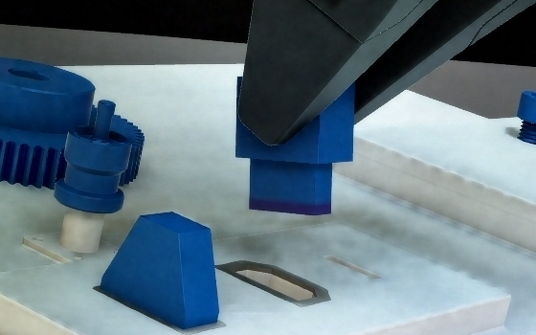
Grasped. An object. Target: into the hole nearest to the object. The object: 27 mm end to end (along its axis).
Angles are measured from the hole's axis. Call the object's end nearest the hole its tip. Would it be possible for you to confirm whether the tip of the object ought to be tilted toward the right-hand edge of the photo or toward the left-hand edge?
It ought to be tilted toward the left-hand edge.
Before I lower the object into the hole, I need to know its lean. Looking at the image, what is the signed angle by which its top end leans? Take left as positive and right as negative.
11.4°
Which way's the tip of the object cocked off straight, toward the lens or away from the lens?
Toward
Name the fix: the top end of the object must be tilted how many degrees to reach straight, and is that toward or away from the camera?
8.9 degrees toward the camera
